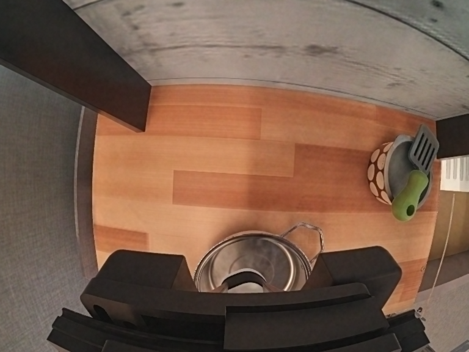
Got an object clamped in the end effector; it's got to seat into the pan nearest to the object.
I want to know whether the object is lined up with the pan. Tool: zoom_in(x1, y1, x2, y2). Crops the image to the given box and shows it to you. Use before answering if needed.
zoom_in(150, 82, 420, 352)
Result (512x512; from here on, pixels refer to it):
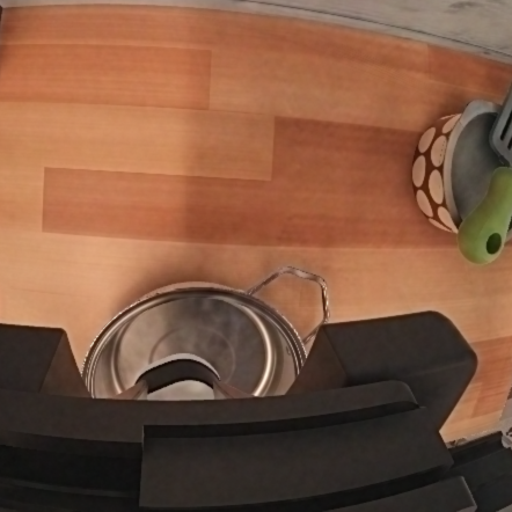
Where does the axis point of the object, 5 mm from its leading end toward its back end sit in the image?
[177, 394]
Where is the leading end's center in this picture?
[177, 389]
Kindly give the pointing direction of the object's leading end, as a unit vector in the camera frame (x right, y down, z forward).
[0.01, 0.02, 1.00]
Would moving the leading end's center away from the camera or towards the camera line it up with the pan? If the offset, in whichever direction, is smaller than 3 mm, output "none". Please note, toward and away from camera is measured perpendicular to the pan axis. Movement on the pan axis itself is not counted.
Away
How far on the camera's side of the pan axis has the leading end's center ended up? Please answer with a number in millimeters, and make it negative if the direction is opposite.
5.4
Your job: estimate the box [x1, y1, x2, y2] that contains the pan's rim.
[82, 289, 307, 476]
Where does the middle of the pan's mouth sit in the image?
[196, 395]
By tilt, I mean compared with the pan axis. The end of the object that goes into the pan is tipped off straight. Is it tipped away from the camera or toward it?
away
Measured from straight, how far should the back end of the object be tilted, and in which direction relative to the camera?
3°, away from the camera
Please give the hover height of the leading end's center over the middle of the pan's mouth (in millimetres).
2.0 mm
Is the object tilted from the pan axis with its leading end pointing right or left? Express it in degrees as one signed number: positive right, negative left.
-1
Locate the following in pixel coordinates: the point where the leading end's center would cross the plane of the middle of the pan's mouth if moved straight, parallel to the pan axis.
[177, 386]
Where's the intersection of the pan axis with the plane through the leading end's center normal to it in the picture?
[197, 397]
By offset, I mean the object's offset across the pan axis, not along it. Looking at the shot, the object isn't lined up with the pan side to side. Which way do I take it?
Right
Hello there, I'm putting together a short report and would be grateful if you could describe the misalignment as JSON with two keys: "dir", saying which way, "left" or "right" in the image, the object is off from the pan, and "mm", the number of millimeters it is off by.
{"dir": "left", "mm": 7.7}
